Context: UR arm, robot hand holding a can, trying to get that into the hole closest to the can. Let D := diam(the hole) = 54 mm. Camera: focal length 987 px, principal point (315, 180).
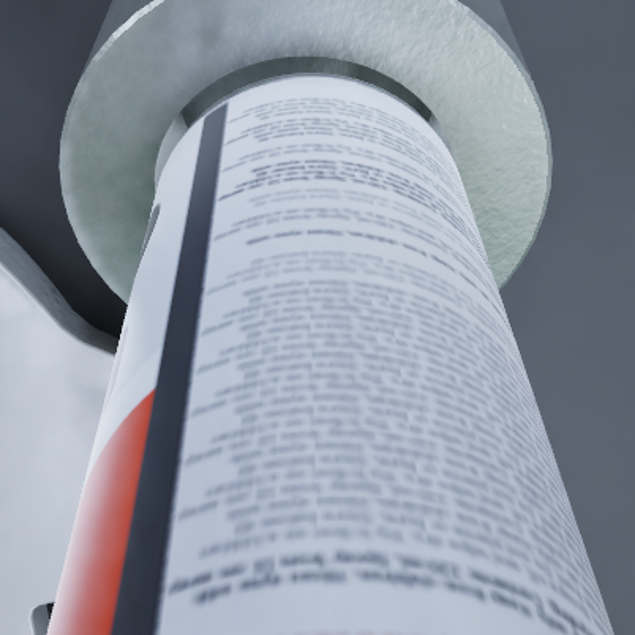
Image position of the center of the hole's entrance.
(306, 192)

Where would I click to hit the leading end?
(309, 211)

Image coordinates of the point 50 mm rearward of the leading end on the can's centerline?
(317, 403)

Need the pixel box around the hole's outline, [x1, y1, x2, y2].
[155, 56, 457, 307]

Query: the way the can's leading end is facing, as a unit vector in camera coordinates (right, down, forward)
[-0.02, -0.47, 0.88]

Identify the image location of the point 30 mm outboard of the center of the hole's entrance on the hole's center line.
(305, 302)

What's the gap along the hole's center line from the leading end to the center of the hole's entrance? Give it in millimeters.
6.5 mm

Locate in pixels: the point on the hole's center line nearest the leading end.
(306, 213)

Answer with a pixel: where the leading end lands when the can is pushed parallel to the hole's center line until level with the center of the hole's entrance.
(309, 190)

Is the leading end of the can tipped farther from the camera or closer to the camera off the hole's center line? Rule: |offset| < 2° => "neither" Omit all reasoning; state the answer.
farther

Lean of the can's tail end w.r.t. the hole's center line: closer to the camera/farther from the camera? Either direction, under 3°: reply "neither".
closer

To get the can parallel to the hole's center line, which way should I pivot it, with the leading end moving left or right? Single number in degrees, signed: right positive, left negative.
1

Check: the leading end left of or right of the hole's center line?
right

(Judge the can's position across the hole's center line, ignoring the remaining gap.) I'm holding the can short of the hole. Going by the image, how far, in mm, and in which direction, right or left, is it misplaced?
0.7 mm, right

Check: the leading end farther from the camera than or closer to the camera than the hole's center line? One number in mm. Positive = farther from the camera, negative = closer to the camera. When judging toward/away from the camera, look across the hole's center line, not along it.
-0.5

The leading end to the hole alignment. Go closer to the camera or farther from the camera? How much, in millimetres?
farther, 0.5 mm
